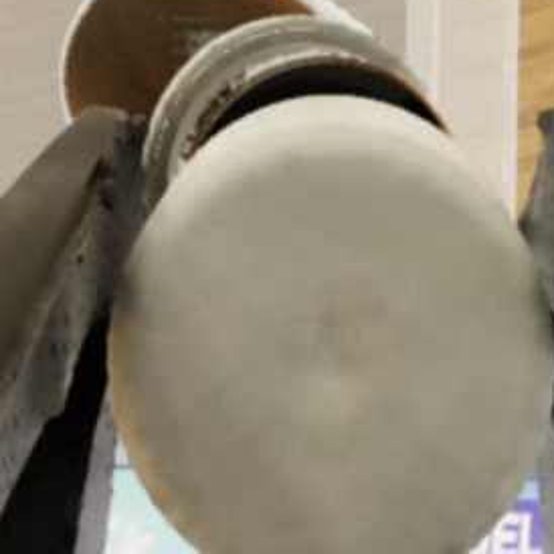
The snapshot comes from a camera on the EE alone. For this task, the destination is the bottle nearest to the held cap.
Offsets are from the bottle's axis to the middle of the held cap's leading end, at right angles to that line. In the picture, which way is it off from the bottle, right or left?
left
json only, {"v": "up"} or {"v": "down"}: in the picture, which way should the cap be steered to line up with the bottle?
{"v": "up"}
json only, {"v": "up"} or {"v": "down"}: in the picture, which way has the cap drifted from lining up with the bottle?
{"v": "down"}
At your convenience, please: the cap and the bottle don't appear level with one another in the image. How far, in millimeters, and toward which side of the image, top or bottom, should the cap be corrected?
Toward the top, 5.1 mm
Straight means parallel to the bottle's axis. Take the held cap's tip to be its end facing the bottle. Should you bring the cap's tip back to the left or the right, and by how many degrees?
The left, 11°
